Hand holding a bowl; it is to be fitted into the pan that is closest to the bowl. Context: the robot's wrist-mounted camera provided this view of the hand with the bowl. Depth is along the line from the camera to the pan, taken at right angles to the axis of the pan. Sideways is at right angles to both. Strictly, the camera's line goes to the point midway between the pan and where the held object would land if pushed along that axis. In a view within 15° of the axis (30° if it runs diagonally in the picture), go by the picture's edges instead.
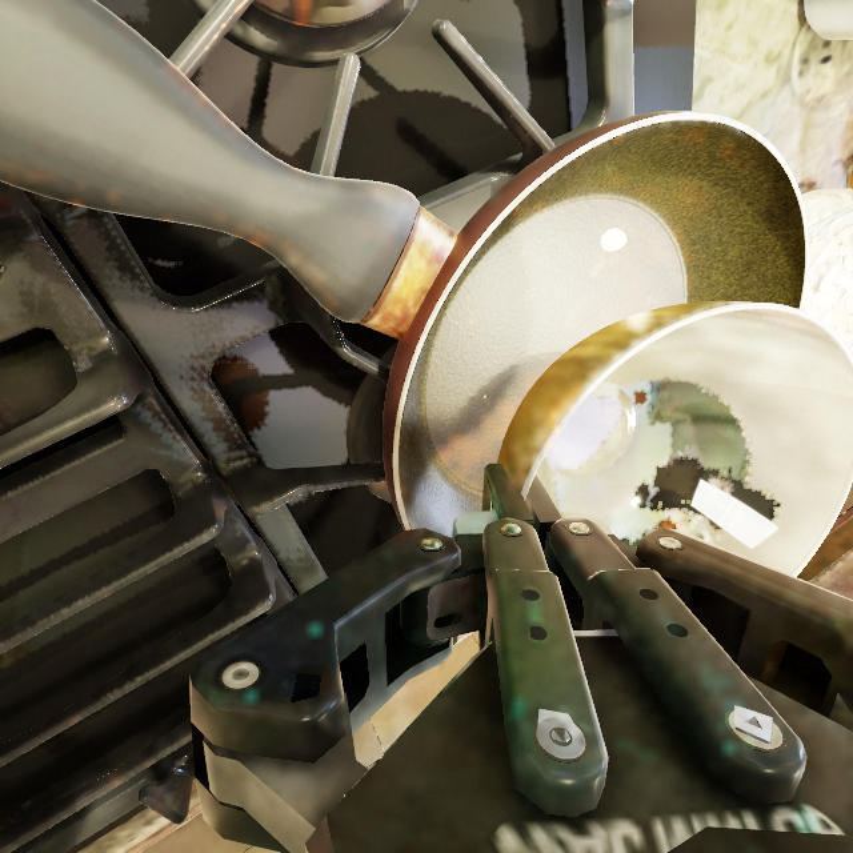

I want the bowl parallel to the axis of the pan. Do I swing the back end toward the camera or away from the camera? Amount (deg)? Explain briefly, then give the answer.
If it were straight, the bowl would be seen about 54° from end-on
It's seen about 41° from end-on
Its back end leans 54 - 41 = 13° toward the camera, so its leading end points away from the camera
So: away, 13 degrees
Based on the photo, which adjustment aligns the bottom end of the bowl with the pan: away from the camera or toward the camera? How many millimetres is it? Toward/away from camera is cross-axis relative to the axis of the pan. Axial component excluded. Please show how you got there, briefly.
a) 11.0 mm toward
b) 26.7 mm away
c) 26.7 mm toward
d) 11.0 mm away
Leading end at [590, 432], pan at [622, 399]
Gap along the axis ≈ 5.0 mm
Pushed straight in, it lands at [581, 425]
Its miss has a component of 16.8 px toward the camera
Scale that way ≈ 1.53 px/mm
Offset = 16.8 / 1.53 = 11.0 mm
So: d
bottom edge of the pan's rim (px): [481, 588]
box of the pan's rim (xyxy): [398, 121, 801, 590]
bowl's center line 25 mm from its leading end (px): [629, 460]
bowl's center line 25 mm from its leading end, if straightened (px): [637, 466]
